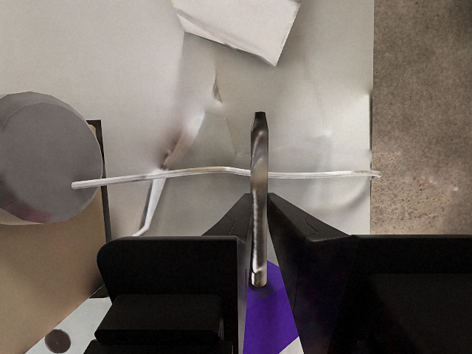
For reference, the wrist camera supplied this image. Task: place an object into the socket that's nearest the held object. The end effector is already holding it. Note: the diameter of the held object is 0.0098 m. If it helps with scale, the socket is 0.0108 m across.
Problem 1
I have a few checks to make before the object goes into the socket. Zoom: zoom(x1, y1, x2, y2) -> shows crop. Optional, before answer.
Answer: zoom(200, 230, 300, 330)
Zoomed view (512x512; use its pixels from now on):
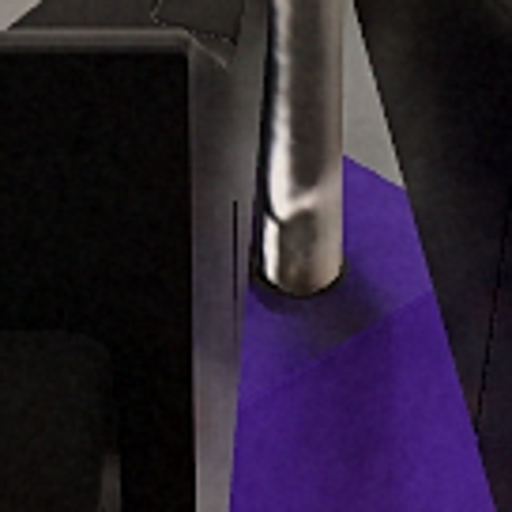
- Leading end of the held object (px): (298, 277)
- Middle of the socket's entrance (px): (296, 263)
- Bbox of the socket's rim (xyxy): [253, 238, 339, 292]
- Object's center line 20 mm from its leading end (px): (299, 116)
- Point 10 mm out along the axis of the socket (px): (294, 186)
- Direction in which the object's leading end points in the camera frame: [0.01, 0.99, 0.11]
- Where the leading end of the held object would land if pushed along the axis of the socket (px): (298, 296)
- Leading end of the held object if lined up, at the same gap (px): (295, 245)
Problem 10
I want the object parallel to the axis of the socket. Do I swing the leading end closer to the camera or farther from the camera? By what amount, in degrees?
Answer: 2 degrees closer
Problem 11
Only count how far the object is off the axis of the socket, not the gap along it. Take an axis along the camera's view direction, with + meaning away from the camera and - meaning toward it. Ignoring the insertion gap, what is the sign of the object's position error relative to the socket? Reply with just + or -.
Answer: -
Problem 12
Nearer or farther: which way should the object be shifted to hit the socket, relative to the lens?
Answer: Farther
